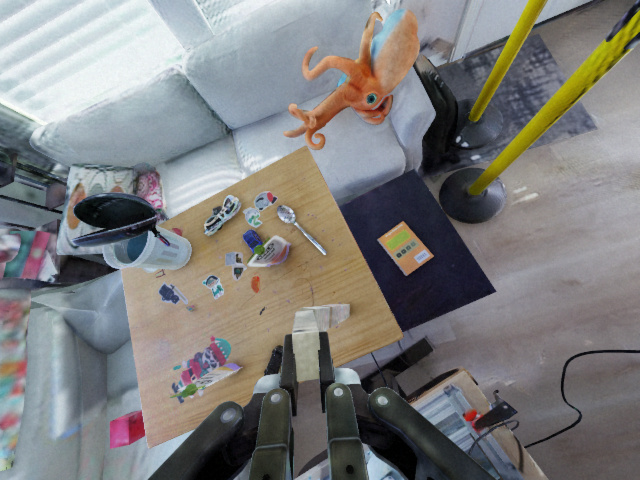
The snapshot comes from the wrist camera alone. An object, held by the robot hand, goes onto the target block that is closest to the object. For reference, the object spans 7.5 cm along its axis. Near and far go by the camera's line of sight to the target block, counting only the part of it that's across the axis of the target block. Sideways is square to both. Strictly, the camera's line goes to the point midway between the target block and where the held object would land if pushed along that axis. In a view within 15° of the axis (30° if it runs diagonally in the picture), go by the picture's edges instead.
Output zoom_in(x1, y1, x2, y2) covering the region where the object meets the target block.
zoom_in(190, 270, 330, 410)
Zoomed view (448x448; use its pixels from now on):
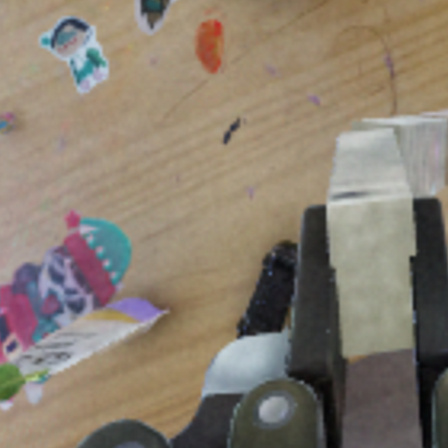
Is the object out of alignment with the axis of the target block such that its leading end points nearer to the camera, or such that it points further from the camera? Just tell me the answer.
further
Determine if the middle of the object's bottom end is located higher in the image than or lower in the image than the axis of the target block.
lower
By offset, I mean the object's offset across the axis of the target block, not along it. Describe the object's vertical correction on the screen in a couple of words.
Move it up
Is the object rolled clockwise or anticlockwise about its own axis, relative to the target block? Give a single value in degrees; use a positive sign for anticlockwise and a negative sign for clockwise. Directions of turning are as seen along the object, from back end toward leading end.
8
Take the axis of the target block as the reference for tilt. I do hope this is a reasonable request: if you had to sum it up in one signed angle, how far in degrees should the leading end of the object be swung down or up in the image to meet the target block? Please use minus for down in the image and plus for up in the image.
-12°
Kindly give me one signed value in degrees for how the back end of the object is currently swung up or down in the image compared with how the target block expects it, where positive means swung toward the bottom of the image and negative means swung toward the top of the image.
+12°
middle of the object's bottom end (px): (369, 178)
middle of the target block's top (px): (372, 168)
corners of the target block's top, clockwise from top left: (350, 120), (402, 124), (395, 219), (342, 213)
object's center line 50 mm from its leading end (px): (373, 235)
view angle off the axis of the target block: 17 degrees
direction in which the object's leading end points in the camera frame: [-0.08, 0.12, 0.99]
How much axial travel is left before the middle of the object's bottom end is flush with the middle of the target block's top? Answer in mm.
Hard to tell at this size: probably 0 to 23 mm. A closer look would settle it.
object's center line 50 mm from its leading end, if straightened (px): (302, 203)
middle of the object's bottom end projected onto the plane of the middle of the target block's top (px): (376, 175)
